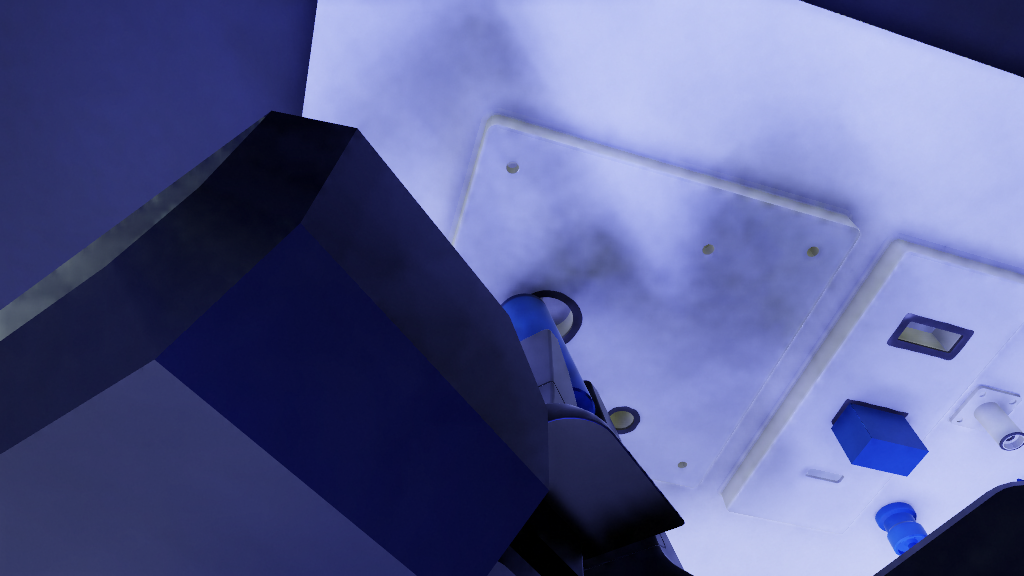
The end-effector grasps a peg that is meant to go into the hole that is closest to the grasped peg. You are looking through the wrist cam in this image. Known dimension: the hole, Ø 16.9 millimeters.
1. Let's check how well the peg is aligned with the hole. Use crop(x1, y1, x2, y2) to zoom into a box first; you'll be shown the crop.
crop(440, 210, 610, 380)
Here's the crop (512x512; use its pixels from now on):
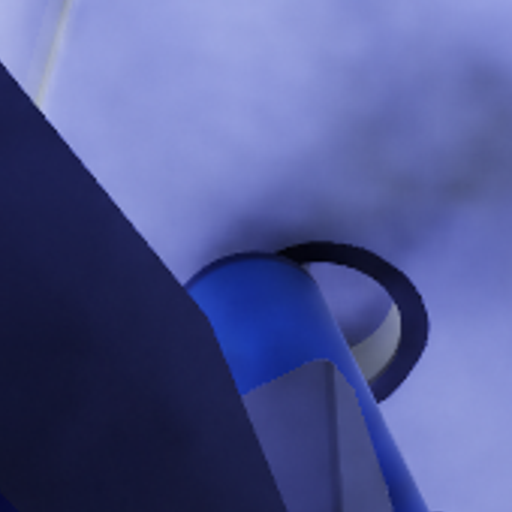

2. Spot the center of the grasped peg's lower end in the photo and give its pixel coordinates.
(246, 321)

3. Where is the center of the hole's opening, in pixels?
(317, 333)

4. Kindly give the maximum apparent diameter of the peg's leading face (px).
161 px

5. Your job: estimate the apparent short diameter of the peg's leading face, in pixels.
138 px

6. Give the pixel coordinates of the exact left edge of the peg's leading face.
(166, 333)

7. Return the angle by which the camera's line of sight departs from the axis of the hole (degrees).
35°

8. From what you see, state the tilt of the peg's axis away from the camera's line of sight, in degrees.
30°

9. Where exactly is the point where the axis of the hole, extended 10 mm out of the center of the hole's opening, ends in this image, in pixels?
(322, 392)

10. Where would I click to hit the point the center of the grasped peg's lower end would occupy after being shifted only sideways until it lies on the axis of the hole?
(318, 350)

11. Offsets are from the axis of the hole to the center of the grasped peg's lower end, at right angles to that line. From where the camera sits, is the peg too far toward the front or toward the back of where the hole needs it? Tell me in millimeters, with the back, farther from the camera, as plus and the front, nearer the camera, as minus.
-4.0 mm

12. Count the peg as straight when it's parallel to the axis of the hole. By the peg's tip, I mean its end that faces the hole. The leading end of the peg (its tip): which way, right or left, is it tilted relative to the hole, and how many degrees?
Left, 10°

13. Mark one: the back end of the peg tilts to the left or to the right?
right

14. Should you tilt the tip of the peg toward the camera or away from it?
toward
